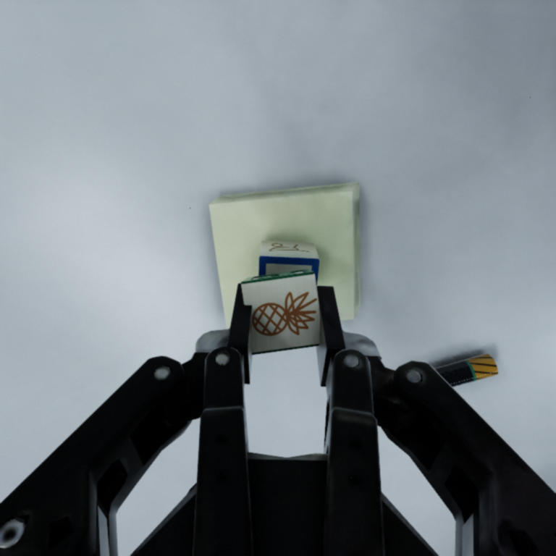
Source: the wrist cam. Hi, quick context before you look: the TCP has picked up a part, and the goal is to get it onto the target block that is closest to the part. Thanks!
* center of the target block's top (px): (287,285)
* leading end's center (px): (282,303)
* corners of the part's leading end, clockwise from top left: (247,277), (308,268), (316,329), (256,338)
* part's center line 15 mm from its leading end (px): (282,308)
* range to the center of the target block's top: 17.8 cm
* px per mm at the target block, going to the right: 2.0
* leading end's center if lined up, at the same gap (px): (288,294)
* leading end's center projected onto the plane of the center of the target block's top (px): (281,294)
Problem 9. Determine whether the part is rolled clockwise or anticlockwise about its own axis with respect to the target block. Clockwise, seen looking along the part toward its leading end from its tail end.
anticlockwise
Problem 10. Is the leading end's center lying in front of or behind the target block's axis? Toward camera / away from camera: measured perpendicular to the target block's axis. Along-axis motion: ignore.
behind
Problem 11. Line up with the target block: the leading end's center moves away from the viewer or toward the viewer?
toward
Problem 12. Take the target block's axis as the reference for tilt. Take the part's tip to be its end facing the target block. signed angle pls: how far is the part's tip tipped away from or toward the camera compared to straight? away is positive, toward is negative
+18°
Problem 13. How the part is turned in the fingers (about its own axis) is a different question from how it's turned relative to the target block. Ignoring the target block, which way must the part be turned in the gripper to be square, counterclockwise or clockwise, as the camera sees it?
It must be turned clockwise in the gripper.
